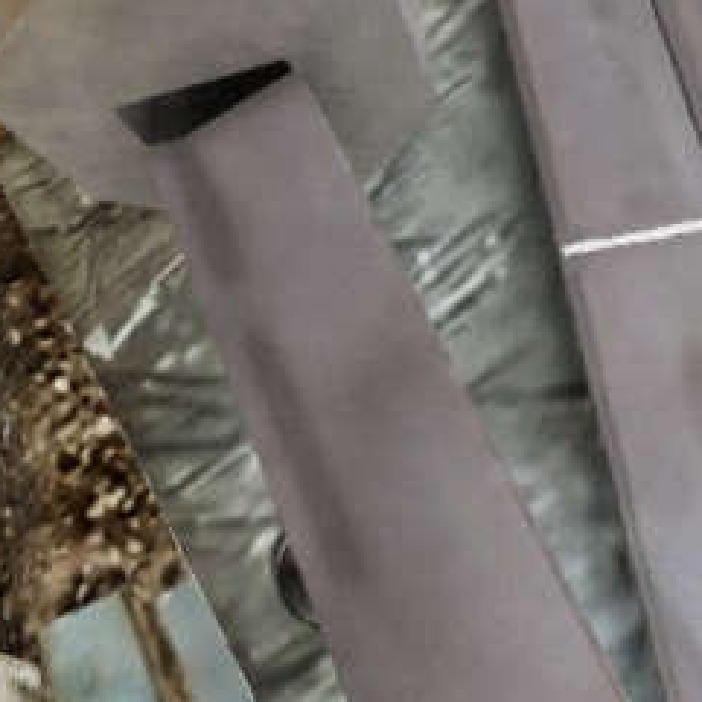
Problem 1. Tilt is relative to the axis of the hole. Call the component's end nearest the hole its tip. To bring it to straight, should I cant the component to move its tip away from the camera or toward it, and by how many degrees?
Tip toward the camera, 5°
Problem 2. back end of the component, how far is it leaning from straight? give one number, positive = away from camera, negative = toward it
-5°
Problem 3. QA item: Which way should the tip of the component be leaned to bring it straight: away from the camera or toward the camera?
The tip should be leaned 5° toward the camera.
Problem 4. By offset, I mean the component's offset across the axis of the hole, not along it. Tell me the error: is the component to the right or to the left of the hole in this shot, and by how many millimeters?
To the right, 2.8 millimeters
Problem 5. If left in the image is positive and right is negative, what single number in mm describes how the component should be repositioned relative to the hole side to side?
+2.8 mm
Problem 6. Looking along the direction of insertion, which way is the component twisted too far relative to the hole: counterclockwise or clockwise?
counterclockwise
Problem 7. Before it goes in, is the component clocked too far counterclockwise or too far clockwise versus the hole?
counterclockwise
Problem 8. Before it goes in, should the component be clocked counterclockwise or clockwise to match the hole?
clockwise
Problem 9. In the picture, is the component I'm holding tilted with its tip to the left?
Yes
